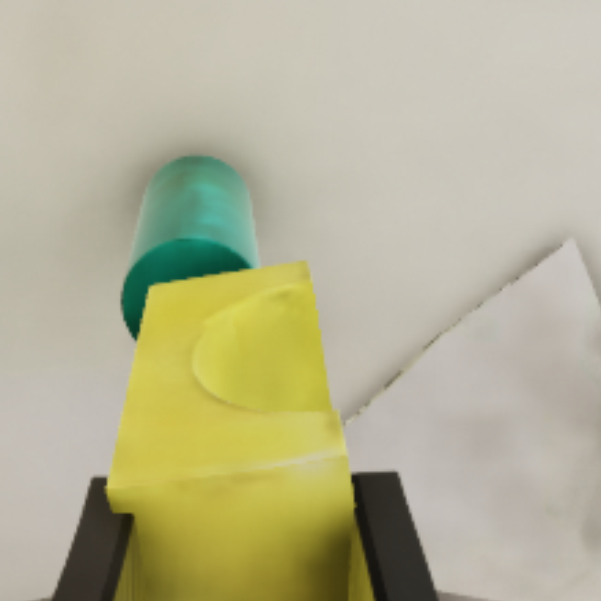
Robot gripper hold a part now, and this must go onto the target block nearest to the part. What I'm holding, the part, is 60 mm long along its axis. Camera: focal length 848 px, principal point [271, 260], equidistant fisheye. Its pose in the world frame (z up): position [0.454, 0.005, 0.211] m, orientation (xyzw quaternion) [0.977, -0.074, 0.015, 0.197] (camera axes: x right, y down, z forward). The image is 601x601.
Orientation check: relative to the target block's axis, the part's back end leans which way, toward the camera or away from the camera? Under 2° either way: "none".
none
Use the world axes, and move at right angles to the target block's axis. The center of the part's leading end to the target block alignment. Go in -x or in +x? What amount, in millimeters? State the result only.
-x, 8.8 mm
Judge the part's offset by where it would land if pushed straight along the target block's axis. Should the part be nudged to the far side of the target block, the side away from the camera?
No
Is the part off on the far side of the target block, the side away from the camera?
Yes
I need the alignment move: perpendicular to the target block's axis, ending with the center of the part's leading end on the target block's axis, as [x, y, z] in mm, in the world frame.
[-8.8, 4.6, 0.0]
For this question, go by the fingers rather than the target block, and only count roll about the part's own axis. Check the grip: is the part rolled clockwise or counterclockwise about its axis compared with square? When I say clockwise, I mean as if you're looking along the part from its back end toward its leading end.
Counterclockwise
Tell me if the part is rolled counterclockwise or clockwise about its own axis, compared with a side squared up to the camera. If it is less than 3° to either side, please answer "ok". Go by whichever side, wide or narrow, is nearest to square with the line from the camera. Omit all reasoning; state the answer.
Counterclockwise
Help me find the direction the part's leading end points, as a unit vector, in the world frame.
[0.02, -0.01, -1.00]
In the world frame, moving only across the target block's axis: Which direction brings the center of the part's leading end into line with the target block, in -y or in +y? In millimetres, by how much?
+y, 4.6 mm
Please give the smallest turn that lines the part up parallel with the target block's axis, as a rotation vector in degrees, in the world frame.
[0, 1, 0]
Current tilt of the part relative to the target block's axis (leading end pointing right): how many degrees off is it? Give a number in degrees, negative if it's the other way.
1.1
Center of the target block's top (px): [192, 306]
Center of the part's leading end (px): [241, 342]
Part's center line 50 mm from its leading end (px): [245, 511]
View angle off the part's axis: 27.9°
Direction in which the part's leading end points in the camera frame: [-0.04, -0.38, 0.92]
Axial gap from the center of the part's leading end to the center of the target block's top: 9.3 mm
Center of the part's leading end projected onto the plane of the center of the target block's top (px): [240, 320]
